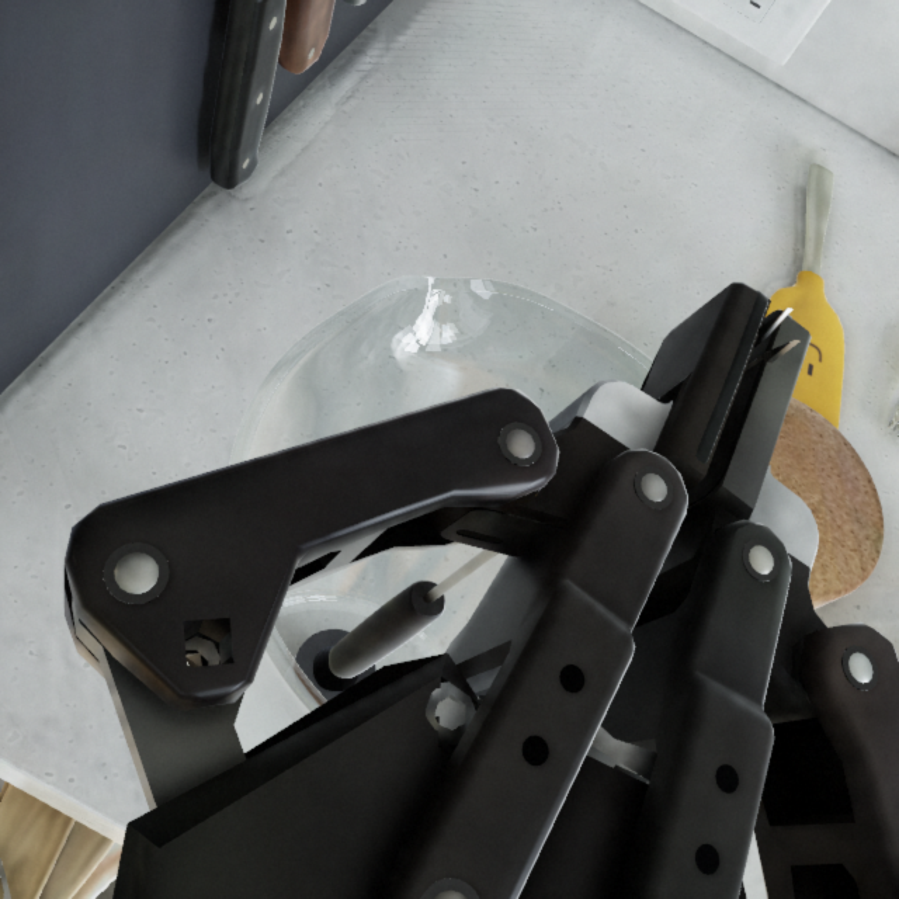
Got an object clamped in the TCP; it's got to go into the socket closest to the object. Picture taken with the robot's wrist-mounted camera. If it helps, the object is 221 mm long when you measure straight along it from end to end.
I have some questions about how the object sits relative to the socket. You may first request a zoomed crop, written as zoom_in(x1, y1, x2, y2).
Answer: zoom_in(270, 570, 420, 720)
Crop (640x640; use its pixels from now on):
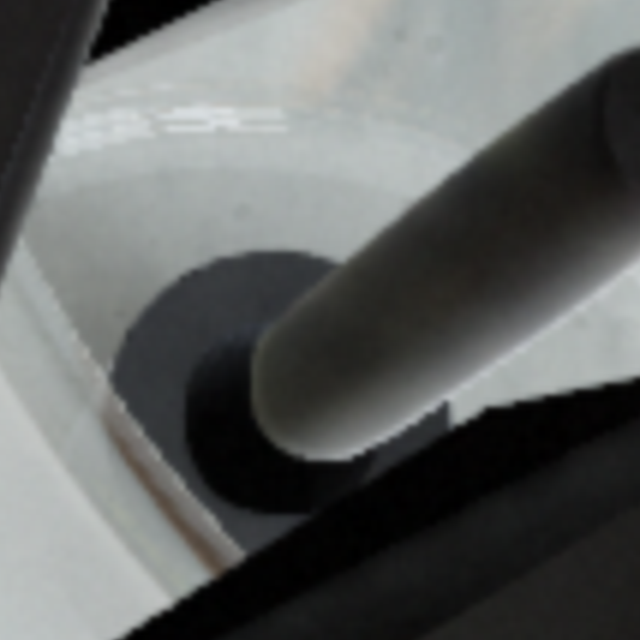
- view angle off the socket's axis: 20 deg
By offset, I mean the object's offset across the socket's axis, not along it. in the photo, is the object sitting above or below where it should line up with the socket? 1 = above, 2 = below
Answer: 2
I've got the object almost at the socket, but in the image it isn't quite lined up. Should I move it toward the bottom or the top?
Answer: top
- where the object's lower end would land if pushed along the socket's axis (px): (272, 452)
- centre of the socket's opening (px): (282, 417)
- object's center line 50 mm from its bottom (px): (529, 230)
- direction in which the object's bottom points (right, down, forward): [-0.39, 0.41, 0.83]
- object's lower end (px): (316, 389)
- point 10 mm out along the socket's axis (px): (307, 380)
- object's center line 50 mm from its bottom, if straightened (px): (469, 172)
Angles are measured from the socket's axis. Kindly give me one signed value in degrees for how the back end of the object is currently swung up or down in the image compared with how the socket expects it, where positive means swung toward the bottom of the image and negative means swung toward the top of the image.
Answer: +4°
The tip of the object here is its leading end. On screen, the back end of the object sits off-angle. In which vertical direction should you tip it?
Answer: Up
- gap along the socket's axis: 17.1 mm
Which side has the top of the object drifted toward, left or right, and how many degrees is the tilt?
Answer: Right, 5°
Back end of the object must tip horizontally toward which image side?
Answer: Left
